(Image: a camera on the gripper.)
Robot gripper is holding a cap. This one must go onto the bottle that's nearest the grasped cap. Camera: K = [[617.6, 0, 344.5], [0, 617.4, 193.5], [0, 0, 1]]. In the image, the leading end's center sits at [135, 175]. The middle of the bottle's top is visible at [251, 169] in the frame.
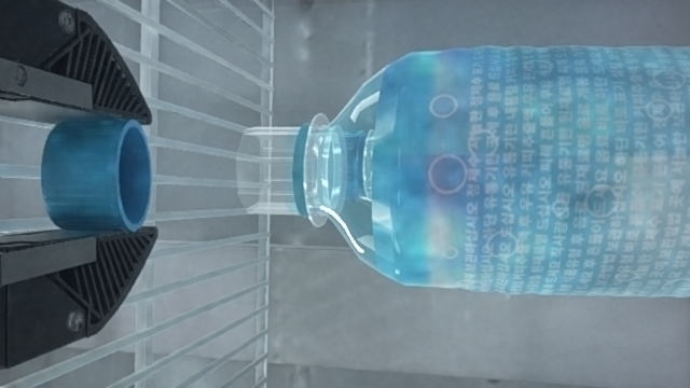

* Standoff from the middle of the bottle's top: 30 mm
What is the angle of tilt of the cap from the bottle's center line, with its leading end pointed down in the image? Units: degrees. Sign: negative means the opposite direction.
-1
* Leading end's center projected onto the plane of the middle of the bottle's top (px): [235, 177]
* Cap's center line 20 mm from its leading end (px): [64, 176]
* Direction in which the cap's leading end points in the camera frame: [1.00, -0.01, 0.03]
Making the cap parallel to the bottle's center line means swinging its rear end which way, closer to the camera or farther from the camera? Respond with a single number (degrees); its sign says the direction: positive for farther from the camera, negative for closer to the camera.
13
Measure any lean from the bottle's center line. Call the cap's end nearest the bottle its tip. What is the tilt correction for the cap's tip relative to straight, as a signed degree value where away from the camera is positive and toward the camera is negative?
-13°
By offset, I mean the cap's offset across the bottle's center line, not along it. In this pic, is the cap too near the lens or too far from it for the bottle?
Too near
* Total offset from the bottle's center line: 13 mm
